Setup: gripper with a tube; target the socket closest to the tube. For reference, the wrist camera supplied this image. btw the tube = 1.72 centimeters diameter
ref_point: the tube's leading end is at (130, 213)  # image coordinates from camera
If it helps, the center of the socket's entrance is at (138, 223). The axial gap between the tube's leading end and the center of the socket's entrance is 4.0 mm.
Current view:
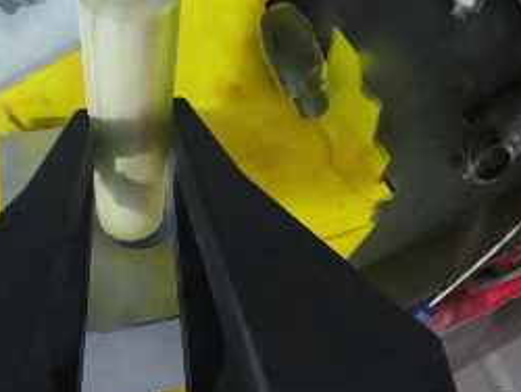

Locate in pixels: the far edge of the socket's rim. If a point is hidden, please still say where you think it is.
(137, 199)

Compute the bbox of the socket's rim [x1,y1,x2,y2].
[103, 199, 173, 249]

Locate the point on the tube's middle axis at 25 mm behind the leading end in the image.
(130, 162)

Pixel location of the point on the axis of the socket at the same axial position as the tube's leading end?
(138, 213)

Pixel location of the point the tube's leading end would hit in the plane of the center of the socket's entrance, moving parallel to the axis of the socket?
(130, 223)

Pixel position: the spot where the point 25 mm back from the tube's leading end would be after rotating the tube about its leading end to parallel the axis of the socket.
(128, 139)

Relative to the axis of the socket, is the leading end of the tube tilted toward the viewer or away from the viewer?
away

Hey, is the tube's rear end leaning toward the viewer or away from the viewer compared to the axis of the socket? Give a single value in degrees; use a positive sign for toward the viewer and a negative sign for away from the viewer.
17.6

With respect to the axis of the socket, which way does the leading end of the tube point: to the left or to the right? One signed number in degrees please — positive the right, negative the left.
-0.7

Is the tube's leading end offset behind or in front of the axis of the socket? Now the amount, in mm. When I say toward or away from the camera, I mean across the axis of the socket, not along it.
behind, 0.1 mm
